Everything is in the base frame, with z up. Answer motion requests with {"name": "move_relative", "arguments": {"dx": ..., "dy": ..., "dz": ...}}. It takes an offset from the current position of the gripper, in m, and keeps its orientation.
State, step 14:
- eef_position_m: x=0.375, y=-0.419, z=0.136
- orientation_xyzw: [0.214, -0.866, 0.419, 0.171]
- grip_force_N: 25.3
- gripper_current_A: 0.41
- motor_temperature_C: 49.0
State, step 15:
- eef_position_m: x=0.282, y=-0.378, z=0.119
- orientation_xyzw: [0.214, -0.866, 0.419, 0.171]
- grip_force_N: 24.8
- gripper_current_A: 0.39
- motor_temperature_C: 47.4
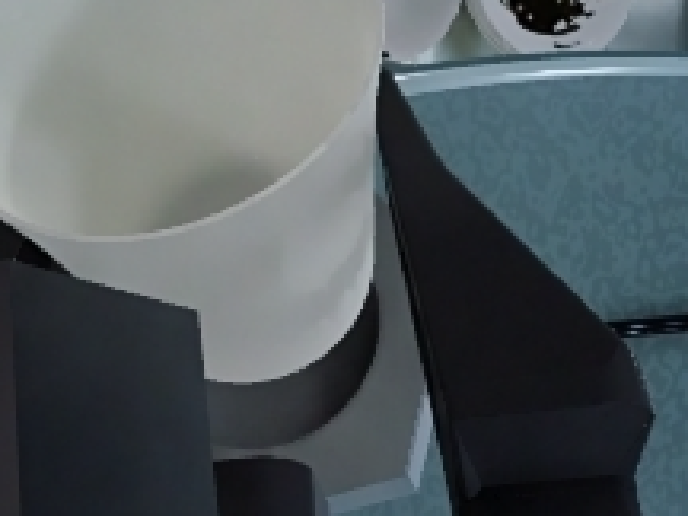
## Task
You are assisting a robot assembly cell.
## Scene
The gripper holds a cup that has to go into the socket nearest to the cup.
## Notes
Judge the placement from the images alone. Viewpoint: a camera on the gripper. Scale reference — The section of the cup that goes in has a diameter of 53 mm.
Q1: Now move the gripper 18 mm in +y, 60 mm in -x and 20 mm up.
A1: {"name": "move_relative", "arguments": {"dx": -0.060, "dy": 0.018, "dz": 0.020}}
